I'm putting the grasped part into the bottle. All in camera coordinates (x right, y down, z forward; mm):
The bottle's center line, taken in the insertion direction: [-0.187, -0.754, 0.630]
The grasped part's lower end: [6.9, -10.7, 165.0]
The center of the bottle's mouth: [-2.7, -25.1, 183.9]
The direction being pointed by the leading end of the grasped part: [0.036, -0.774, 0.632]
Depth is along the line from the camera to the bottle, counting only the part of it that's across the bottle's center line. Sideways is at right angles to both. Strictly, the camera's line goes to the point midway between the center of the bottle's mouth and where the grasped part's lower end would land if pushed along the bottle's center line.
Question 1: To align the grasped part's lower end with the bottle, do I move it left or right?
Left
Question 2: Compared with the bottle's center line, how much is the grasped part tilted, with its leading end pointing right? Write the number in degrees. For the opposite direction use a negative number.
13
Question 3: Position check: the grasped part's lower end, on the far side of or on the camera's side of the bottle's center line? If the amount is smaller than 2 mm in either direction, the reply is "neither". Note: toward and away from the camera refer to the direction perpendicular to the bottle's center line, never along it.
Camera's side
